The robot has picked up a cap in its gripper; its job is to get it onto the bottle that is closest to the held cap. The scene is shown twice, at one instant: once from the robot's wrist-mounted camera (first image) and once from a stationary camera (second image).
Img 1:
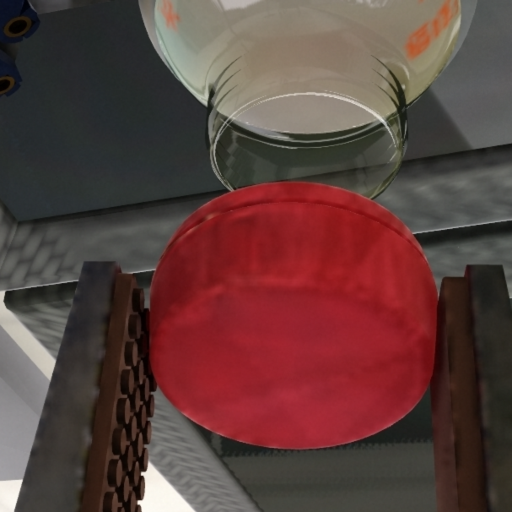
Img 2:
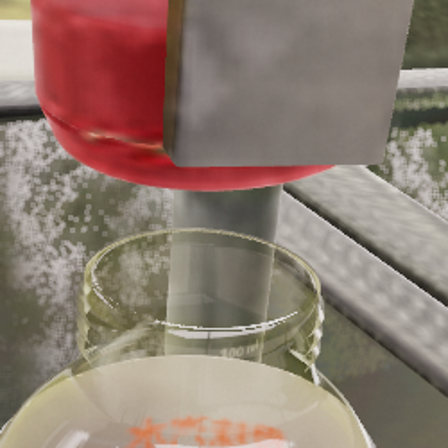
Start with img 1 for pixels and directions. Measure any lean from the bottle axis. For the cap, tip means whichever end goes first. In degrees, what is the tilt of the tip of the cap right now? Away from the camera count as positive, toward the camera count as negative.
+9°
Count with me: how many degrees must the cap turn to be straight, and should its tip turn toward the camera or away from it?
9 degrees, toward the camera.
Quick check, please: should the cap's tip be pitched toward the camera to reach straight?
Yes
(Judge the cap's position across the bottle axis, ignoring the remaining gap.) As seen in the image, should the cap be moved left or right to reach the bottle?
Right
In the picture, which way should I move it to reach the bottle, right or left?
right
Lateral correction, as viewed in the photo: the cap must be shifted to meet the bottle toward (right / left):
Right
